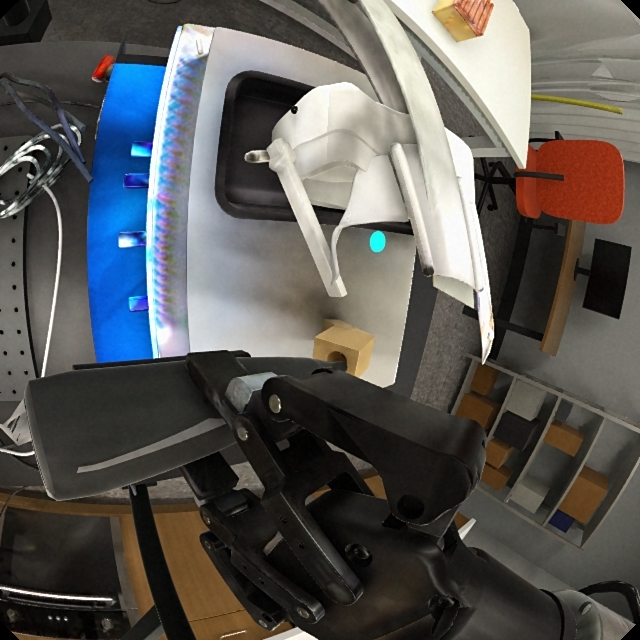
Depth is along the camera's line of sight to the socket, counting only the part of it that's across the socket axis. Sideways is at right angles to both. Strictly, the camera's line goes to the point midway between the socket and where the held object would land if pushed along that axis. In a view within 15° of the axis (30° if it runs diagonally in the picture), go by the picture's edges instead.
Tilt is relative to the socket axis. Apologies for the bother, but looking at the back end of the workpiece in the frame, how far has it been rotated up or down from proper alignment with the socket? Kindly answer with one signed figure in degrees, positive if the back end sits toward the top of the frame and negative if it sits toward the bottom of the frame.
+12°

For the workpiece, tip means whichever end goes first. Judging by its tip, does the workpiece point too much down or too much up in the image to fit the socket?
down

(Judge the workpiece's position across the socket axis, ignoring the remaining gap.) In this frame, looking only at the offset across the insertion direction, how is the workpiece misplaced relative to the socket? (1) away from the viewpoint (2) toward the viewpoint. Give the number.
2

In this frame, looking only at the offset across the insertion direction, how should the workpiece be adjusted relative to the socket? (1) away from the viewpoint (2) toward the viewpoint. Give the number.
1

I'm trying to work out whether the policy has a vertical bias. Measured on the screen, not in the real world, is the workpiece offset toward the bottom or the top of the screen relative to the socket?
Bottom
